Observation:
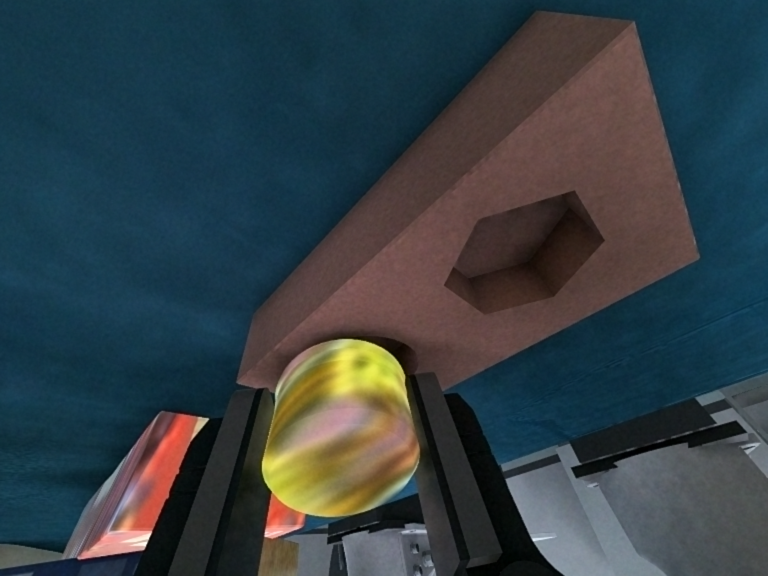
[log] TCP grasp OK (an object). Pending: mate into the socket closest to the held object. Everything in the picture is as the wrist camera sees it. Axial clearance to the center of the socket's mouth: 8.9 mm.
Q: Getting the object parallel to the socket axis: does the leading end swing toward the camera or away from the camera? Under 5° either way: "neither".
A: Toward
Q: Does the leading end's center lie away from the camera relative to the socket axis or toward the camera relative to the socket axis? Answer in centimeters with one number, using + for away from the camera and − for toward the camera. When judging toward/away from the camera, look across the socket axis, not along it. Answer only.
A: -0.59
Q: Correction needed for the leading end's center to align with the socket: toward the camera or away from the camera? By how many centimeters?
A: 0.59 cm away
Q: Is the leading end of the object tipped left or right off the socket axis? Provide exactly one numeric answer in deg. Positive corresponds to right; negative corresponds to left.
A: -0.2
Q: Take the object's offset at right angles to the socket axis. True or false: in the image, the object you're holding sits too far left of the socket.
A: True
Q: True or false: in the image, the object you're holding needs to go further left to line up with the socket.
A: False
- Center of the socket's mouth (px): [360, 371]
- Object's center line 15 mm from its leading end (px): [342, 437]
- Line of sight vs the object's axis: 43.4°
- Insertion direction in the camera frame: [-0.11, -0.71, 0.70]
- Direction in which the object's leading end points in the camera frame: [-0.13, -0.41, 0.90]
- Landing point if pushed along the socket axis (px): [342, 362]
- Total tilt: 20.4°
